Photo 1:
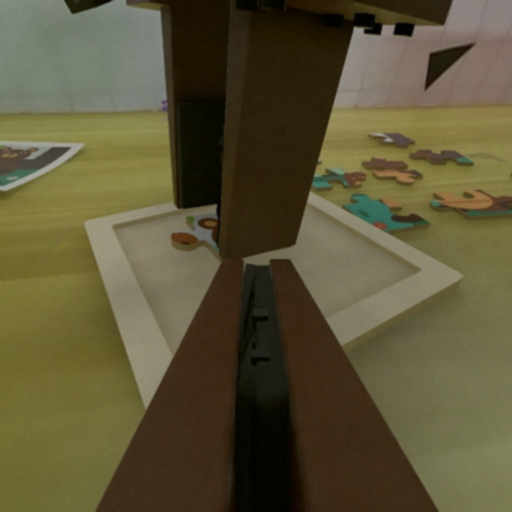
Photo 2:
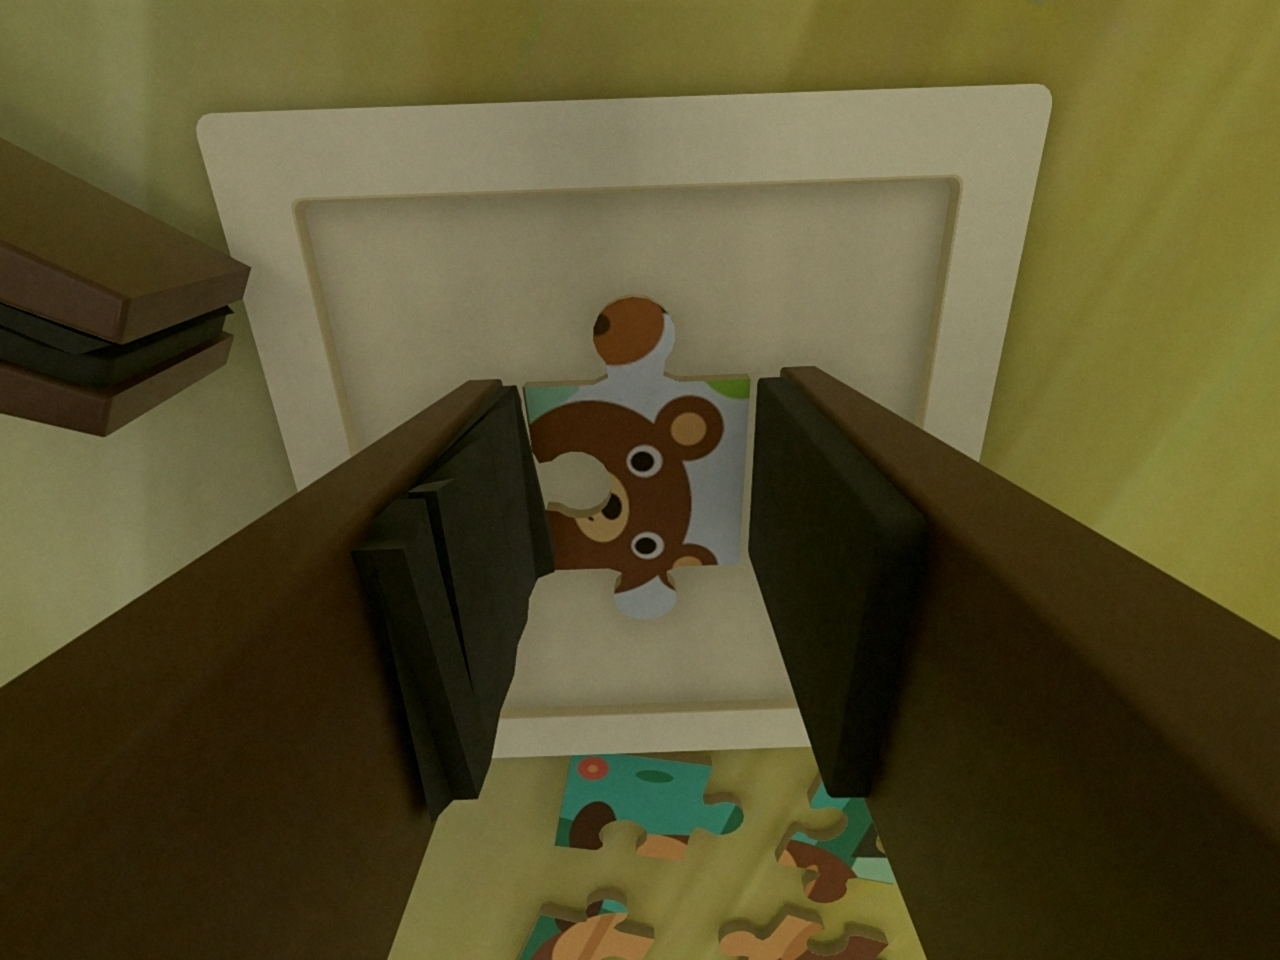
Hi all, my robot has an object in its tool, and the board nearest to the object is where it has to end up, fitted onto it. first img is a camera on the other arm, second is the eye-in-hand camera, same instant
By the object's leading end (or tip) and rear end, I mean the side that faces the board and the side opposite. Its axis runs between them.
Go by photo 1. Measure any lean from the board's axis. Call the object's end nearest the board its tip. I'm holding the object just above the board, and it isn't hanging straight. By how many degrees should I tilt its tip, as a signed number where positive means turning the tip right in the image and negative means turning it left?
7°

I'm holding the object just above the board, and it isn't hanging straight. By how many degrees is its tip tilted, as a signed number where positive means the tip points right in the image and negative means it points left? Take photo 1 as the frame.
-7°

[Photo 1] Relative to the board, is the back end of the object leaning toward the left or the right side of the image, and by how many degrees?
Toward the right side, 7 degrees

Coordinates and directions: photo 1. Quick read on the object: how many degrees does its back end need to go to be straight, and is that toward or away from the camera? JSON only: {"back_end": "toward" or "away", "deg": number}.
{"back_end": "toward", "deg": 3}

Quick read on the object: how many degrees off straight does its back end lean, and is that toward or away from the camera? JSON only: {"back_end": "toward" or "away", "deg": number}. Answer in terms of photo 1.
{"back_end": "away", "deg": 3}

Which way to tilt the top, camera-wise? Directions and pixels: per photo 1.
Toward the camera.

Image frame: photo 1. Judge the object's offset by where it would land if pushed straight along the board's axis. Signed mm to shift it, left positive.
-5.7 mm

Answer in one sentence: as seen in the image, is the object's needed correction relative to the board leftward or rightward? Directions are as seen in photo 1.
Its needed correction is rightward.

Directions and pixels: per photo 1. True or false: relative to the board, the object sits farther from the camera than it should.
False
